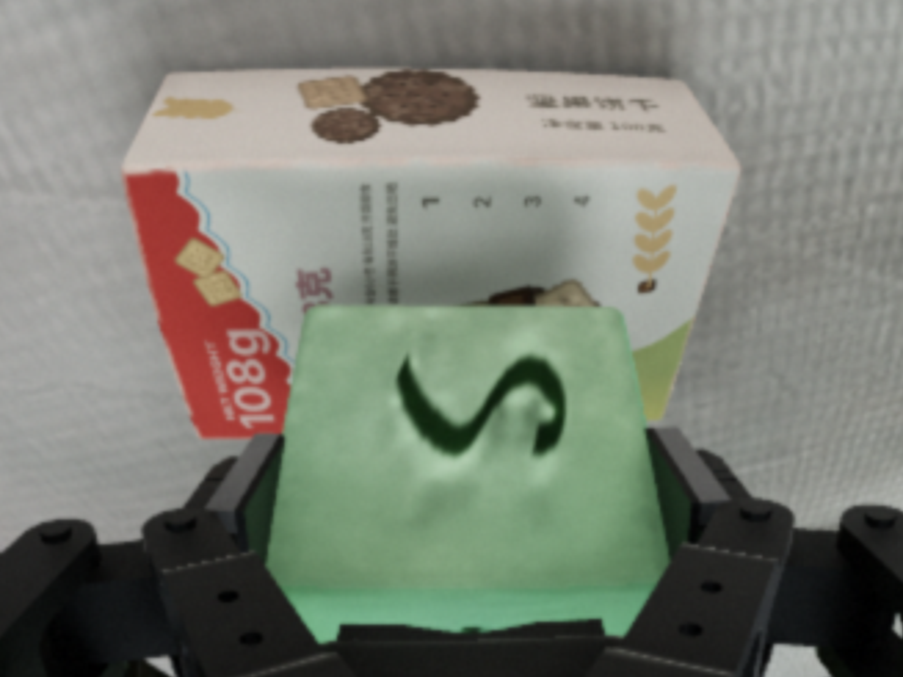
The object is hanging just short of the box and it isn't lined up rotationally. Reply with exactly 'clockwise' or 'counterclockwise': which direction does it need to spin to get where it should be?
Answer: clockwise

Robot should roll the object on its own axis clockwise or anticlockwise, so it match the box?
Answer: clockwise

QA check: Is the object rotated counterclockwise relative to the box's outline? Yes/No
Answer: Yes

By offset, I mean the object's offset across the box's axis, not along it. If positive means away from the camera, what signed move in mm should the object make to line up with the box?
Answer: -5.7 mm

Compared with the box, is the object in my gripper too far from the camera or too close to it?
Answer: It's too far from the camera.

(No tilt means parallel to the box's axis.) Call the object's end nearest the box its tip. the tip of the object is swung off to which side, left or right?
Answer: right

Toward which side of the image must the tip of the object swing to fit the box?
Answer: Left

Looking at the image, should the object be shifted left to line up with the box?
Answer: Yes

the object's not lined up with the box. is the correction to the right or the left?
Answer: to the left

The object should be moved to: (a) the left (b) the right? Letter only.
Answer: a
